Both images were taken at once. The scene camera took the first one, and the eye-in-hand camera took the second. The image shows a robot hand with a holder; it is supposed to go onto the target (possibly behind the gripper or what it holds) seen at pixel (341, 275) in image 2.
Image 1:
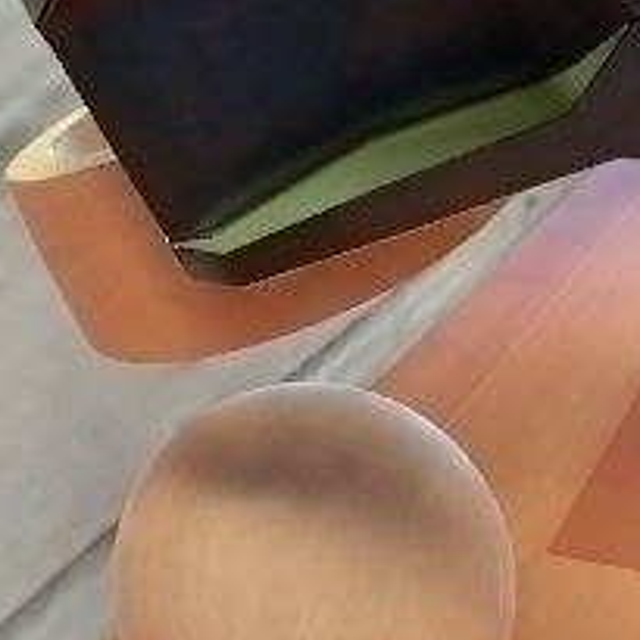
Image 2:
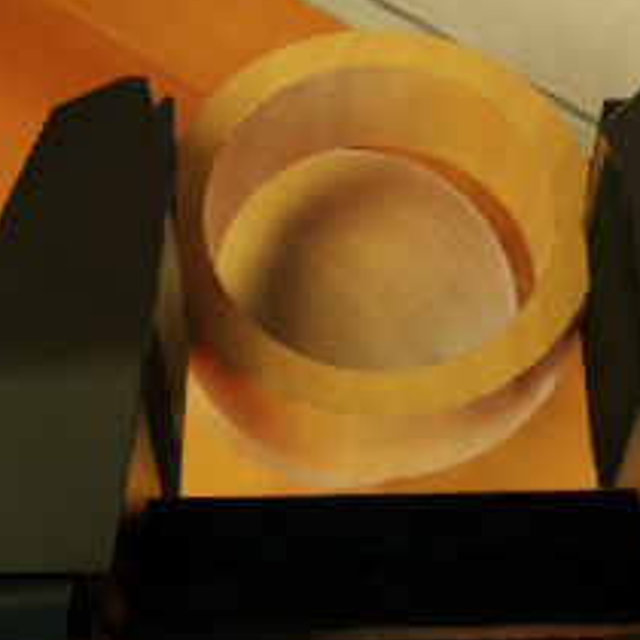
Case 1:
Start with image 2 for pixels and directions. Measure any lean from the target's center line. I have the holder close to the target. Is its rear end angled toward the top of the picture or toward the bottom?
Top
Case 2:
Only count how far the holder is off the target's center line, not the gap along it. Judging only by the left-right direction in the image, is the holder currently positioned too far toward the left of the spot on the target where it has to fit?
No
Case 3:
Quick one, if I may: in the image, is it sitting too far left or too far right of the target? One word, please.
right
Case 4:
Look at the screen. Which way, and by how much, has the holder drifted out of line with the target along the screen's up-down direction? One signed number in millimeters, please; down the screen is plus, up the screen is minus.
+4.6 mm
